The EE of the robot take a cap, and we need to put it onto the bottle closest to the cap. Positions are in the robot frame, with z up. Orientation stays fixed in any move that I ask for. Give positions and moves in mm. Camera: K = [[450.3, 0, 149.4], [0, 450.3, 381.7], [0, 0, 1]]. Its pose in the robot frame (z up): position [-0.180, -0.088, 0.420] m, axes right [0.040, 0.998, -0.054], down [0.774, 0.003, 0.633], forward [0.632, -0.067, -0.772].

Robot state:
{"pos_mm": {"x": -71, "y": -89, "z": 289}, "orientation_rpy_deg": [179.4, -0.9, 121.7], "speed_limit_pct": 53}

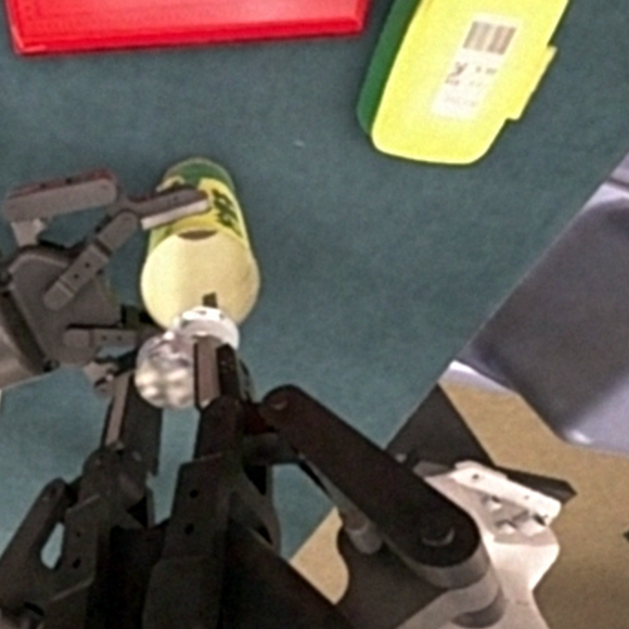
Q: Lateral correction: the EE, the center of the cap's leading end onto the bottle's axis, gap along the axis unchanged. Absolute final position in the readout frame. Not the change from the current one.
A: {"x": -65, "y": -77, "z": 289}

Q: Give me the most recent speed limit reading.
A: 53%
